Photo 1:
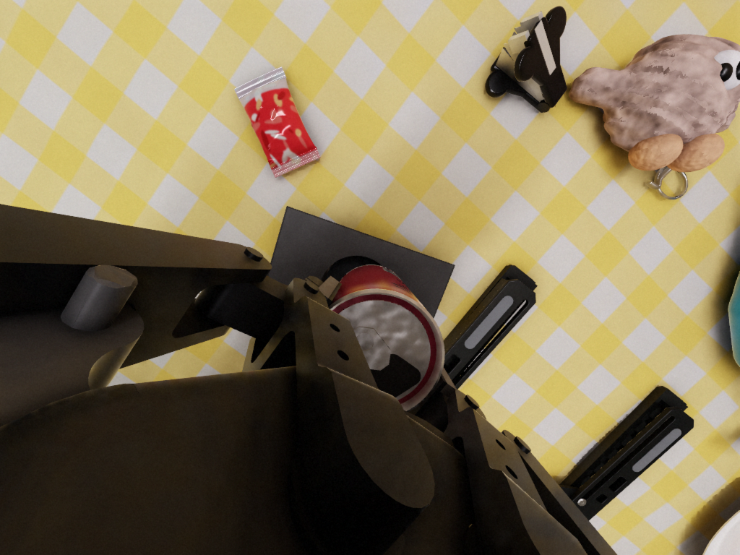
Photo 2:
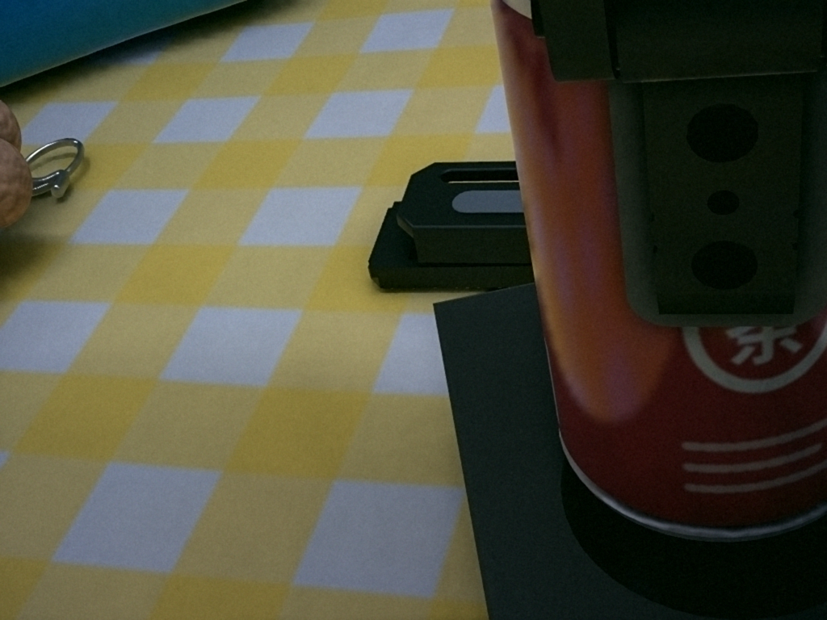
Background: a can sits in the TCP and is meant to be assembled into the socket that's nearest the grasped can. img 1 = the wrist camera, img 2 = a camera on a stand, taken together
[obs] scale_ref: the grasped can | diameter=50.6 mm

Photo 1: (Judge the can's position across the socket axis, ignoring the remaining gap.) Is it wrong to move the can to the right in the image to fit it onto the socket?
Yes
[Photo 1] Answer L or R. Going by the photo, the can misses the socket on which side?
R
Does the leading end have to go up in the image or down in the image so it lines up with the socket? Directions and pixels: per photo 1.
Up
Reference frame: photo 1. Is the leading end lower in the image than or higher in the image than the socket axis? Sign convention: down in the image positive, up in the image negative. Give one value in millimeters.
5.3
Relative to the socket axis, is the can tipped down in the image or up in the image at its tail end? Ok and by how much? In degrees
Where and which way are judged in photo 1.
1° up
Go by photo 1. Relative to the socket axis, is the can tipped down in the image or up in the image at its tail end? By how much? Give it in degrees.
1° up
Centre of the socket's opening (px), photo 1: (356, 292)
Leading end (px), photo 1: (370, 300)
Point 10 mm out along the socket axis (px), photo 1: (355, 296)
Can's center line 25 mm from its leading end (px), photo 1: (371, 310)
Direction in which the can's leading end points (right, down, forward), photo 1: [-0.02, -0.15, 0.99]
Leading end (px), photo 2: (715, 420)
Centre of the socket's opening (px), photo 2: (725, 478)
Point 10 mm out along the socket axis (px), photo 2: (725, 434)
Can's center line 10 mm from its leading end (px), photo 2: (713, 376)
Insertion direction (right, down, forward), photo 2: [0.18, 0.75, 0.63]
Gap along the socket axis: 1.3 mm
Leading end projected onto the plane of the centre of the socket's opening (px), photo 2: (715, 425)
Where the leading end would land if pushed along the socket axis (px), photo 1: (370, 300)
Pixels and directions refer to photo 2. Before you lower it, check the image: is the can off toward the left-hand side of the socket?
Yes
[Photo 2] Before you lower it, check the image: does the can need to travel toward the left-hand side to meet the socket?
No
